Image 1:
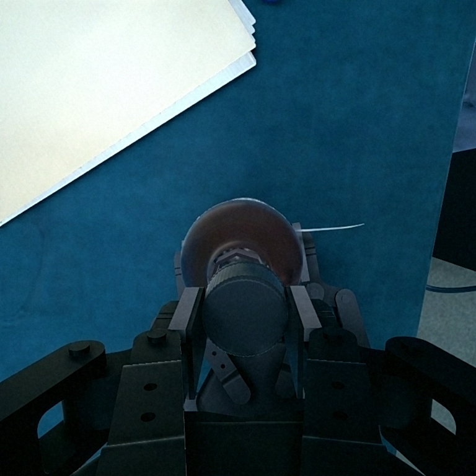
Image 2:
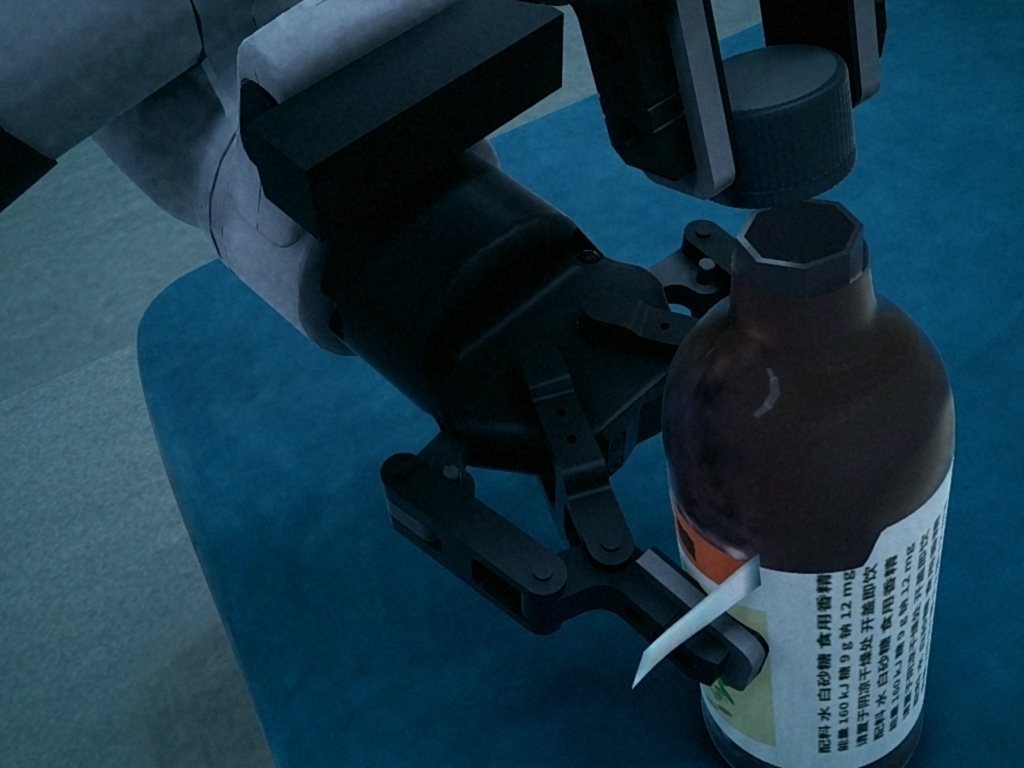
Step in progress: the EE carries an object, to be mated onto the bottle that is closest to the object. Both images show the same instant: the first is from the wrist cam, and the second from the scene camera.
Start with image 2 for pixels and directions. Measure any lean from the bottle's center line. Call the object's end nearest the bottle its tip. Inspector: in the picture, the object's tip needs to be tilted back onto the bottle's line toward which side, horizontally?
Left

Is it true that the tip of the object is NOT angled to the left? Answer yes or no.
yes

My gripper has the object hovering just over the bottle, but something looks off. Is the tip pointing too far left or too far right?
Too far right.

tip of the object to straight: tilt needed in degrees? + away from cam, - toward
+5°

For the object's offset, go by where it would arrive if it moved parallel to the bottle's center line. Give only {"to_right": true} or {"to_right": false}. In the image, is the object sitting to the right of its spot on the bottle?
{"to_right": false}
